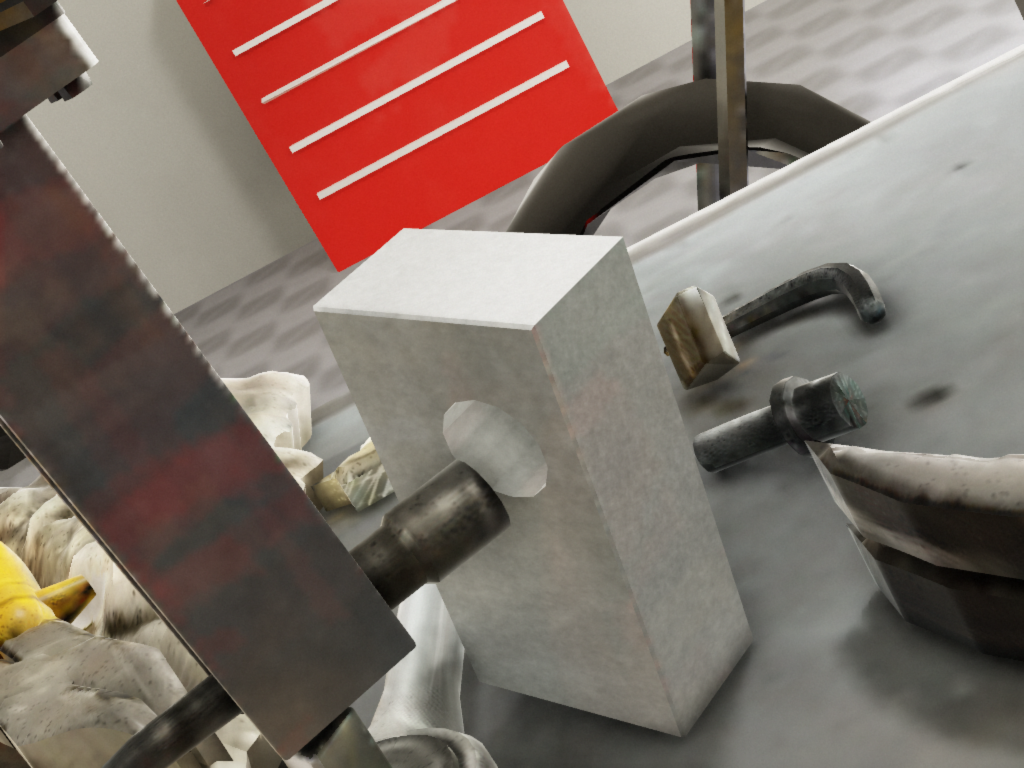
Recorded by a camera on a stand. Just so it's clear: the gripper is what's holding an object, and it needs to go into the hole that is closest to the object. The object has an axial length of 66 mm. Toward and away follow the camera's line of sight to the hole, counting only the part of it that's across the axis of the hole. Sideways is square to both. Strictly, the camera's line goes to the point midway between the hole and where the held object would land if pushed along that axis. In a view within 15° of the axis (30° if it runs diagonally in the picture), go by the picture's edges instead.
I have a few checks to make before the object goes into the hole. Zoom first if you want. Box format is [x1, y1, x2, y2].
[310, 330, 590, 610]
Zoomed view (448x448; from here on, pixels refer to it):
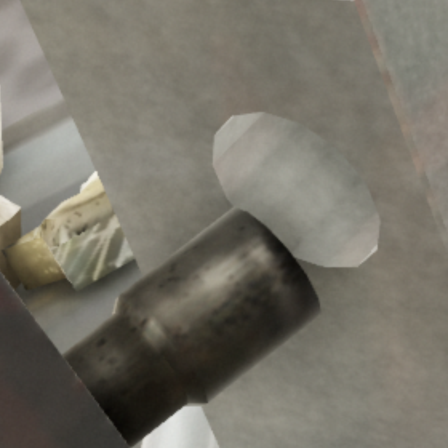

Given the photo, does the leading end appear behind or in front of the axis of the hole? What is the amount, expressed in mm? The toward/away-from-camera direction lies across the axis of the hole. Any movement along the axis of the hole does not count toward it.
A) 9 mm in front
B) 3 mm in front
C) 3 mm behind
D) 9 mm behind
C

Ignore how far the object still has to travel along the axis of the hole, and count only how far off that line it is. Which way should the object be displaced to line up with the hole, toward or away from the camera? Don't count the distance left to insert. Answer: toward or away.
toward

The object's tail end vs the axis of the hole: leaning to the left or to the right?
left

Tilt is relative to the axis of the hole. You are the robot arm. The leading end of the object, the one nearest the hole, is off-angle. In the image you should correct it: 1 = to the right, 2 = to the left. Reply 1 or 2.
2

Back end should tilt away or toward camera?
toward
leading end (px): x=274, y=262
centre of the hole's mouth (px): x=294, y=191
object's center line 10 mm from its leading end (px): x=191, y=327
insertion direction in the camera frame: [0.56, -0.57, 0.60]
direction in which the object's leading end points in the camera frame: [0.76, -0.57, 0.32]
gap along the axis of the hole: 5 mm
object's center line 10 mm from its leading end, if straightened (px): x=211, y=330
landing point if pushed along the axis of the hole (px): x=306, y=228
